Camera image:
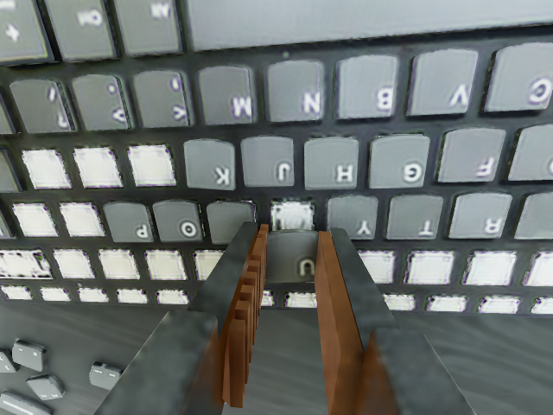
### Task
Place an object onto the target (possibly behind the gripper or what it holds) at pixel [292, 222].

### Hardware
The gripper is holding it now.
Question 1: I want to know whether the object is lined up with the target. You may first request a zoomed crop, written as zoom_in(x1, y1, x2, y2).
zoom_in(240, 200, 360, 320)
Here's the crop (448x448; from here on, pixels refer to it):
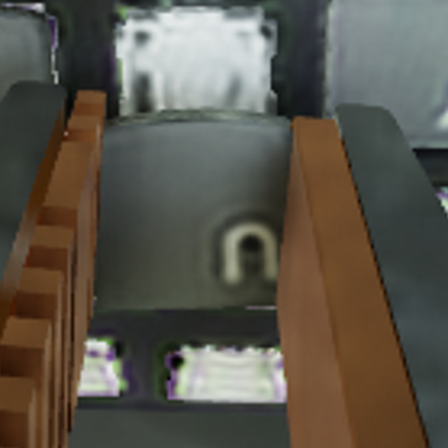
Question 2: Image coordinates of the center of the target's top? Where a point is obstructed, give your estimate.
(196, 83)
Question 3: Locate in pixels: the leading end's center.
(192, 204)
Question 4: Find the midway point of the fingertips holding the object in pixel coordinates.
(192, 191)
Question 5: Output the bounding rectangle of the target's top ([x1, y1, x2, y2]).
[113, 10, 276, 150]
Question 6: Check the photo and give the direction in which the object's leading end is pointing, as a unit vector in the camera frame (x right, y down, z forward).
[0.07, -0.28, 0.96]
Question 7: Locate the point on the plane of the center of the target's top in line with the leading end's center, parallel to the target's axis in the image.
(198, 113)
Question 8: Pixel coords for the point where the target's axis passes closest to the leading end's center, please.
(189, 170)
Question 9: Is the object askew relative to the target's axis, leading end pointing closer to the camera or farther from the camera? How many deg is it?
Farther, 6°
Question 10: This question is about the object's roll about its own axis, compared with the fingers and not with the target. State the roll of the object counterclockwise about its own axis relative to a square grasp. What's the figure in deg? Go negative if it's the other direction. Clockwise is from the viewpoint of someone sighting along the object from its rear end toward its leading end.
7
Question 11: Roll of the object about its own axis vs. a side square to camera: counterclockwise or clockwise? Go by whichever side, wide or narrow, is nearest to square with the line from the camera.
Counterclockwise
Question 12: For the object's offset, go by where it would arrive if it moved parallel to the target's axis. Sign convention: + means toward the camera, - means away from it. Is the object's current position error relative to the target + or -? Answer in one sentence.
The error is -.
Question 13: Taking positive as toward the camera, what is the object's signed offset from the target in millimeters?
-3 mm
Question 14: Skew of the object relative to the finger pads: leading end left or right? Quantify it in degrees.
0°
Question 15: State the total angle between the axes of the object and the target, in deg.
6°
